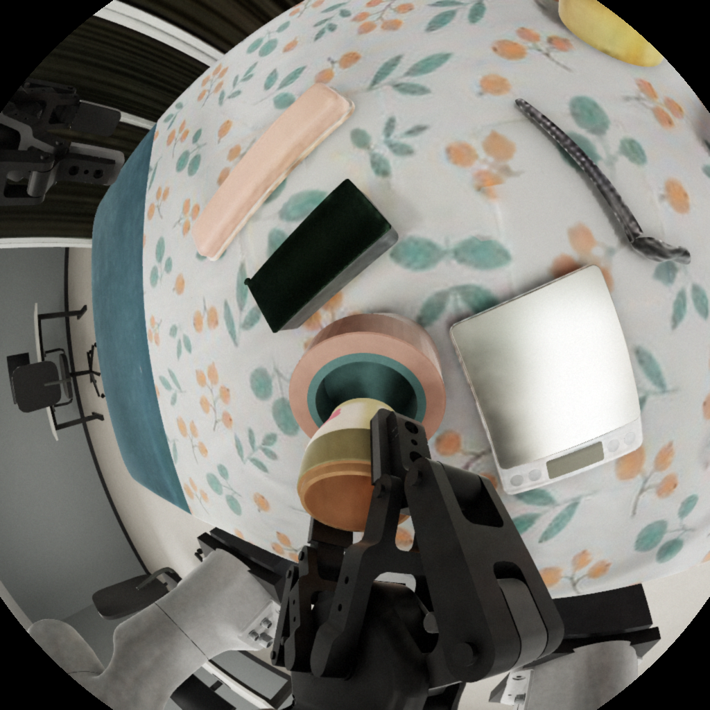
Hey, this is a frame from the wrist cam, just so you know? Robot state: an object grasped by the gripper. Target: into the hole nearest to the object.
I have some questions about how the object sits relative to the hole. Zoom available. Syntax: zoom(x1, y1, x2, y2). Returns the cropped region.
zoom(220, 300, 480, 560)
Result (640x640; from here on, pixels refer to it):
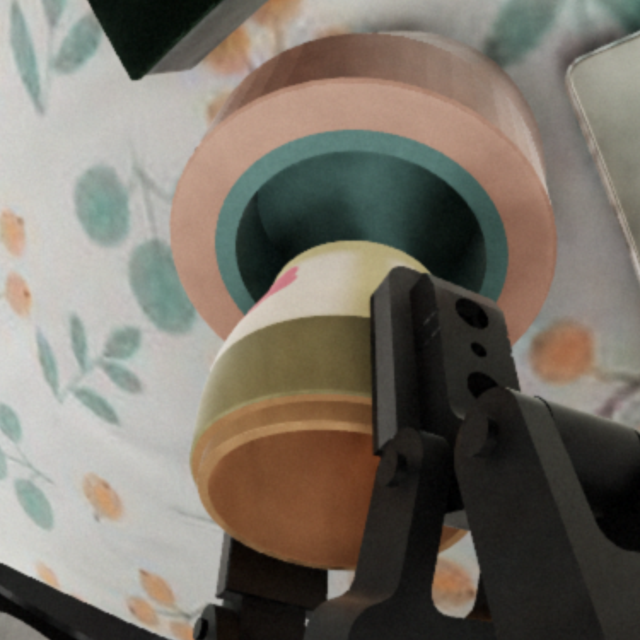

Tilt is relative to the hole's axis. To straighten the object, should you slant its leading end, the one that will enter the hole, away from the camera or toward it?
away

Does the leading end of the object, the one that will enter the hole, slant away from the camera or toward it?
toward

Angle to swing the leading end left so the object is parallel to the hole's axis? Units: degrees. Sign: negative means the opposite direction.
-2.1

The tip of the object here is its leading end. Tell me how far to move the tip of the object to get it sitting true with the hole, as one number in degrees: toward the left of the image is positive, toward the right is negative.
-2.1°

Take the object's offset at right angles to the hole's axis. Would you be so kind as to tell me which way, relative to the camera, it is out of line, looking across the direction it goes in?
Away from the camera

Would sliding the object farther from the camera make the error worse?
Yes
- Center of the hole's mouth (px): [359, 263]
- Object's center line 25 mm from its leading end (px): [349, 385]
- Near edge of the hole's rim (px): [375, 152]
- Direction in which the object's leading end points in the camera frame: [0.09, -0.48, 0.88]
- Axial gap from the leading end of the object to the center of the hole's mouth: 3 mm
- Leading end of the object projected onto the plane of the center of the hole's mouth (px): [357, 298]
